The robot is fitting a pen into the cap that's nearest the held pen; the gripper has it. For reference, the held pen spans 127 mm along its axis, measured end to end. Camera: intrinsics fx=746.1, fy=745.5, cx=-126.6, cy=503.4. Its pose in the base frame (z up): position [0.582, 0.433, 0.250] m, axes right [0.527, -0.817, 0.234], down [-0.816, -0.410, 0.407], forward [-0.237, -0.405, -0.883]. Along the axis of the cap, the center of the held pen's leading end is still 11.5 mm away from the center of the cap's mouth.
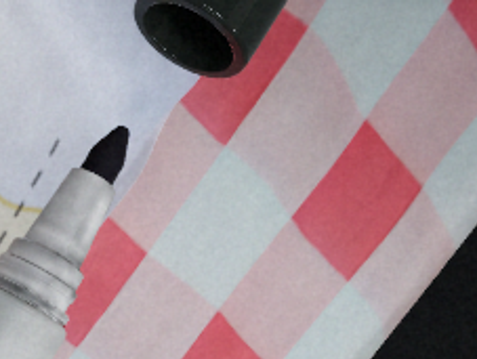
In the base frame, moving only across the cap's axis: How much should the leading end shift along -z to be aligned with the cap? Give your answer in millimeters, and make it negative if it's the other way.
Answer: -3.1
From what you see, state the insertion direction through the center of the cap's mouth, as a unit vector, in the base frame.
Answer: [1.00, 0.00, 0.00]
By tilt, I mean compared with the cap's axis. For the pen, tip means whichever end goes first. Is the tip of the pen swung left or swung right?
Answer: It's swung left.
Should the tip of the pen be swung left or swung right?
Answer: It should be swung right.
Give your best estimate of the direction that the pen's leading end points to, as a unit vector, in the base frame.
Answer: [1.00, 0.05, -0.02]
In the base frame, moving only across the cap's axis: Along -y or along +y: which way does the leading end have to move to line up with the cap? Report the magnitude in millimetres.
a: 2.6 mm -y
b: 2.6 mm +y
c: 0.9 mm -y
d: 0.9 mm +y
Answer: d
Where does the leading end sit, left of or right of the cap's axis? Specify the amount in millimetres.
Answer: 0.5 mm left
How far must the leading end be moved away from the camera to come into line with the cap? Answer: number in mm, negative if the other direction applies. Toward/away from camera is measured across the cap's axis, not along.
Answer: -3.2
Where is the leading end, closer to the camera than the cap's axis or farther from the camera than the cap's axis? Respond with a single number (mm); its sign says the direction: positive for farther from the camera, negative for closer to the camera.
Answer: 3.2
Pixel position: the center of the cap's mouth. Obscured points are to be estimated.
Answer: (187, 38)
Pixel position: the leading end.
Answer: (124, 128)
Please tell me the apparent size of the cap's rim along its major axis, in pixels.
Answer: 99
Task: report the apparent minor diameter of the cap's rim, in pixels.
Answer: 49
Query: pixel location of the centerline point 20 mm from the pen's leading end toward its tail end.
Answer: (45, 263)
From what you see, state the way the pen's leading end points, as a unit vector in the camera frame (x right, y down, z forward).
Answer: [0.48, -0.84, -0.24]
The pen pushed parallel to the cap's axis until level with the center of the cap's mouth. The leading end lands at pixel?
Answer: (177, 46)
